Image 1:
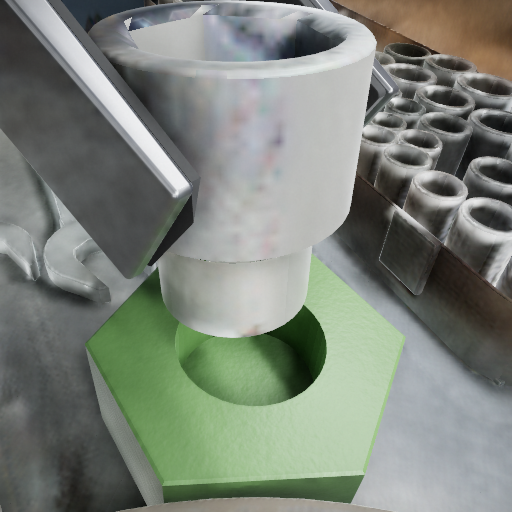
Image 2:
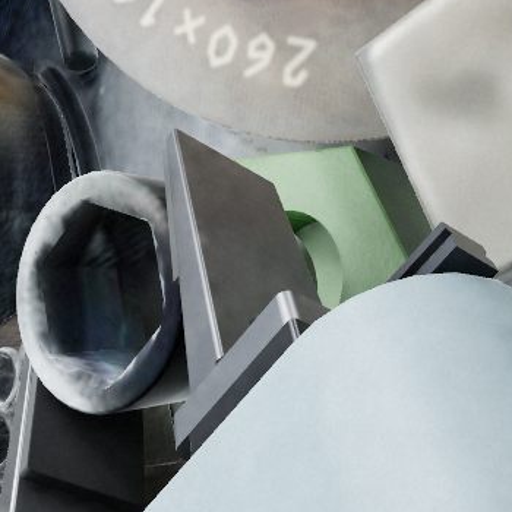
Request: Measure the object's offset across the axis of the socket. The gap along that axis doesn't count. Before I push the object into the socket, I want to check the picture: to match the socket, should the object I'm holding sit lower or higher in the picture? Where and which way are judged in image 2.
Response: higher
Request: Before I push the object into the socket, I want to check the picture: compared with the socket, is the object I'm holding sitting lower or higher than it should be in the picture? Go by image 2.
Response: lower
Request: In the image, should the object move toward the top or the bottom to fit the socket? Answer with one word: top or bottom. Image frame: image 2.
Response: top
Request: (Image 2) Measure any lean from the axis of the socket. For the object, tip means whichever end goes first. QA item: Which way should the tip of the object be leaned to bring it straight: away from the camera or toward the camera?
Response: The tip should be leaned 3° toward the camera.
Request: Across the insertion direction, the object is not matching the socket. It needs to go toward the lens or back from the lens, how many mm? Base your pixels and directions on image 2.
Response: Back from the lens, 5.7 mm.
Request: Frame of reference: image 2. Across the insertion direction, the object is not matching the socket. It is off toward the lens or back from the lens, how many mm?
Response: Toward the lens, 5.7 mm.
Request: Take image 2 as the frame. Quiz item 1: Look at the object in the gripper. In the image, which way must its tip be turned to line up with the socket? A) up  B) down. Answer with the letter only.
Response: B
